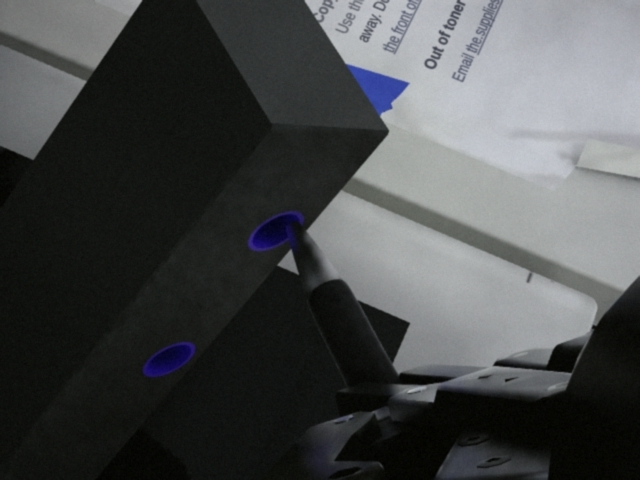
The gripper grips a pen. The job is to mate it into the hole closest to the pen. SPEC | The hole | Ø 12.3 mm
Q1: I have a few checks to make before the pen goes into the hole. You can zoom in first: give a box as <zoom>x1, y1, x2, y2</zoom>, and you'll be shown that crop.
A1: <zoom>170, 100, 400, 330</zoom>
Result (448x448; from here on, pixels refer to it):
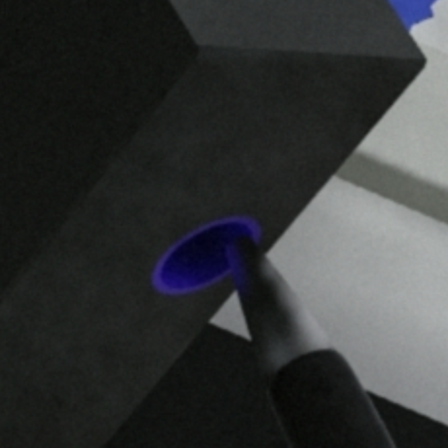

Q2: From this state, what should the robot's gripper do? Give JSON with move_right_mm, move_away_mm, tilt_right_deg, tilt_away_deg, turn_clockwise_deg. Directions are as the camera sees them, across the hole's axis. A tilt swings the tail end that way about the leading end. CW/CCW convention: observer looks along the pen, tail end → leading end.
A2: {"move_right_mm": -3.9, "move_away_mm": 3.9, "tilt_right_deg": 3, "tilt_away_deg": 1, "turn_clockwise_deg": 0}
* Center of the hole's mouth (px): (206, 255)
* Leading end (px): (238, 244)
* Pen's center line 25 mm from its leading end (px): (326, 415)
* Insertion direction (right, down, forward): [-0.46, -0.77, 0.44]
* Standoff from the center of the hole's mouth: 2.8 mm
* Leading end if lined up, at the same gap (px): (217, 273)
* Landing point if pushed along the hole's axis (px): (227, 225)
